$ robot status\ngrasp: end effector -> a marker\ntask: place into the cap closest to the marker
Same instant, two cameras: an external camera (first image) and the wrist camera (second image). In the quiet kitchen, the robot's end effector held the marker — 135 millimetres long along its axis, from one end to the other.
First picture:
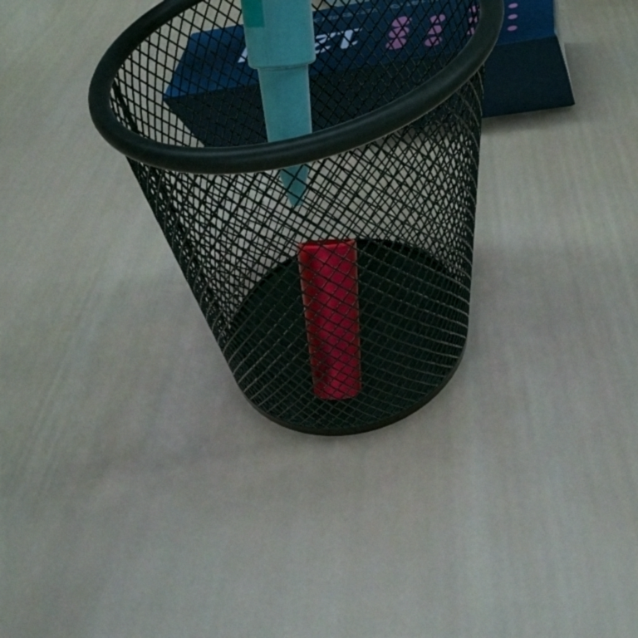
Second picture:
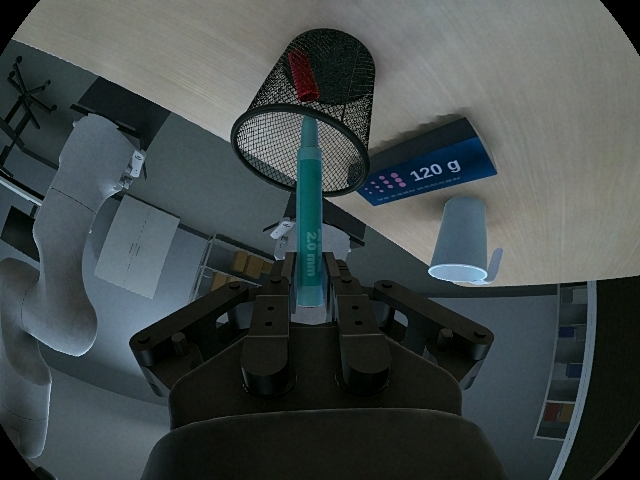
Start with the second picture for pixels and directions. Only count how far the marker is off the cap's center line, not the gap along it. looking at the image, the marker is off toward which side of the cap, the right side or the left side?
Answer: the left side
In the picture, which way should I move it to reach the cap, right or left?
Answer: right
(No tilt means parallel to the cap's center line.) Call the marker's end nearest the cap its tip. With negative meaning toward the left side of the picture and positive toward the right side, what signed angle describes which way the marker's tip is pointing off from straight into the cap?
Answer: +13°
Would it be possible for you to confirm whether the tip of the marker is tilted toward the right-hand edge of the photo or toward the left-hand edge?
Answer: It is tilted toward the right-hand edge.
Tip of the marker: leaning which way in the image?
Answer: Right
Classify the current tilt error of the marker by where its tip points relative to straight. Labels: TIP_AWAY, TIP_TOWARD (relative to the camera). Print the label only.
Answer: TIP_AWAY
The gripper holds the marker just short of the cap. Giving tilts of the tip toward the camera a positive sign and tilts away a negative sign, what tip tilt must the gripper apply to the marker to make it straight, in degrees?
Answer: +9°
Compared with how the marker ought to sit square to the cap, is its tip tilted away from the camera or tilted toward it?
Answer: Away from the camera
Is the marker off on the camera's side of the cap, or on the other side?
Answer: the camera's side
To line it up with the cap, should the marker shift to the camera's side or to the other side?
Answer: the other side
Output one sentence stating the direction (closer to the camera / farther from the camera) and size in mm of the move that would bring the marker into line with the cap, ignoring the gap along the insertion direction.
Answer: Move it 8.9 mm farther from the camera.
